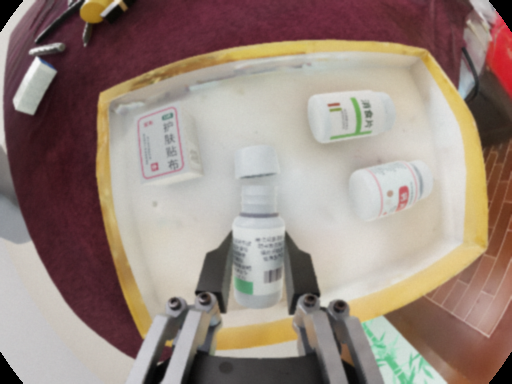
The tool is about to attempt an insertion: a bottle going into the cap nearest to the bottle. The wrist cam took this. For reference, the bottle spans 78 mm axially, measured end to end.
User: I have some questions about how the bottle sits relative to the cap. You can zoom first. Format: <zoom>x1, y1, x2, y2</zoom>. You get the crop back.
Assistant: <zoom>190, 150, 360, 320</zoom>
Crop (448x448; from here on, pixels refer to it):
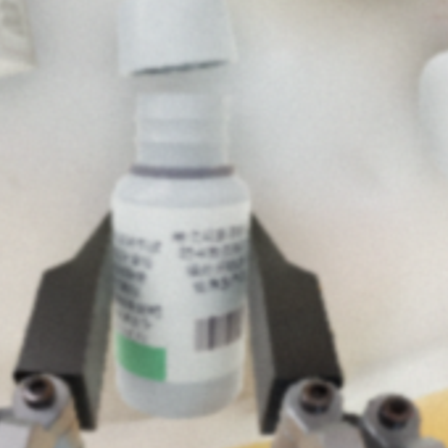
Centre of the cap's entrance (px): [178, 68]
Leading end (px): [182, 95]
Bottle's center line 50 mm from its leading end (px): [180, 296]
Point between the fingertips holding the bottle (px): [181, 211]
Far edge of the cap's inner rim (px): [179, 71]
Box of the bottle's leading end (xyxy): [137, 93, 227, 96]
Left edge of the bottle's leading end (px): [137, 94]
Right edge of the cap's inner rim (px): [231, 62]
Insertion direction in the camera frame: [-0.12, -0.99, -0.01]
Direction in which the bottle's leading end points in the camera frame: [0.01, -1.00, 0.00]

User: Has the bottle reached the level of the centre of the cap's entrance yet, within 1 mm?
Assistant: No
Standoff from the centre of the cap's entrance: 6.5 mm
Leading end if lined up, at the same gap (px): [182, 95]
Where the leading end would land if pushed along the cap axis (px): [179, 68]

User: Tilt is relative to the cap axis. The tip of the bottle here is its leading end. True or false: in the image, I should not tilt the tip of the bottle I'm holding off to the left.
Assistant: False

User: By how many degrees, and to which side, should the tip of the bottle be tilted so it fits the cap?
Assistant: 7° to the left
